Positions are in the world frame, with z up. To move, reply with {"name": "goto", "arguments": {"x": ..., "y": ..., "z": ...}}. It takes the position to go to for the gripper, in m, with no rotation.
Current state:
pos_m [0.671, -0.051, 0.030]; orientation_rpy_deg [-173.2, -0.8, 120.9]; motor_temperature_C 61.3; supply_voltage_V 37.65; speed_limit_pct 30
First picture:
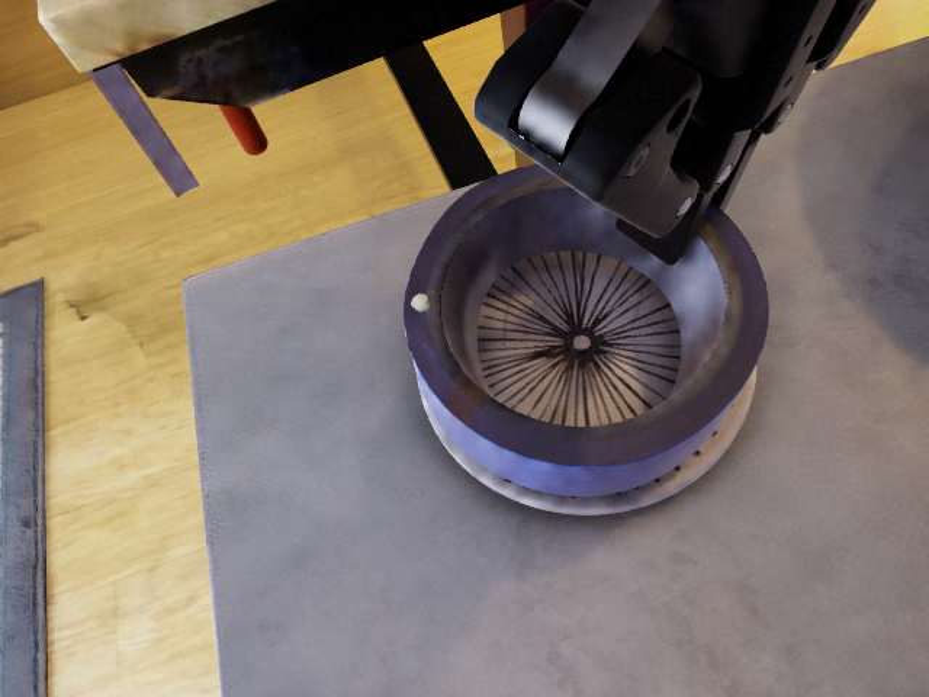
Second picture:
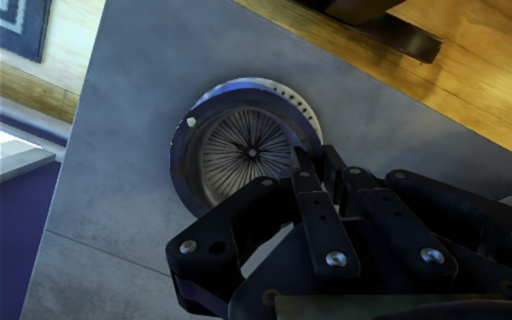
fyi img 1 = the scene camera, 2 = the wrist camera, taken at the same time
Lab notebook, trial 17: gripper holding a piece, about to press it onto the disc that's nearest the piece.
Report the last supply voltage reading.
37.65 V
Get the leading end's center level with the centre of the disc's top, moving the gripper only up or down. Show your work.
Now at [0.671, -0.051, 0.030]
Move by [0.000, 0.000, -0.008]
x: 0.671 + 0.000 = 0.671
y: -0.051 + 0.000 = -0.051
z: 0.030 - 0.008 = 0.022
Final answer: {"name": "goto", "arguments": {"x": 0.671, "y": -0.051, "z": 0.022}}
